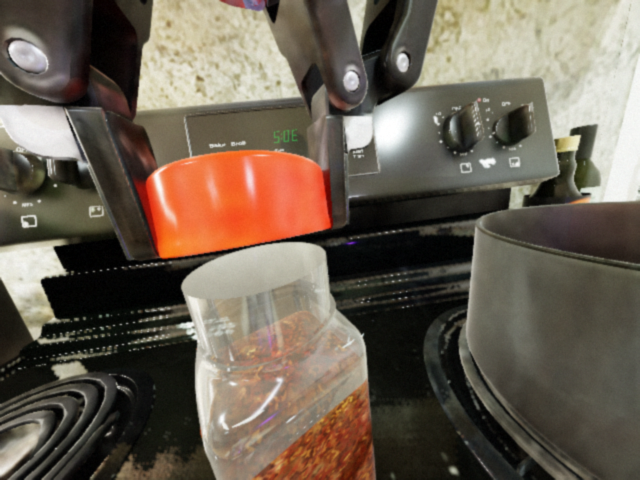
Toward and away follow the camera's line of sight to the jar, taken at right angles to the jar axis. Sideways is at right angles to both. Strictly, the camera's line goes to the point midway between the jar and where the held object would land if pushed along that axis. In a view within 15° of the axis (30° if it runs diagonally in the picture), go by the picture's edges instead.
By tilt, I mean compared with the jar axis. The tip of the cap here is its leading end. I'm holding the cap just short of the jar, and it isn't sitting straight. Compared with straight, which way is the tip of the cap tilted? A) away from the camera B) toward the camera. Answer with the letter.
B
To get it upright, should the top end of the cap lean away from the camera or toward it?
toward
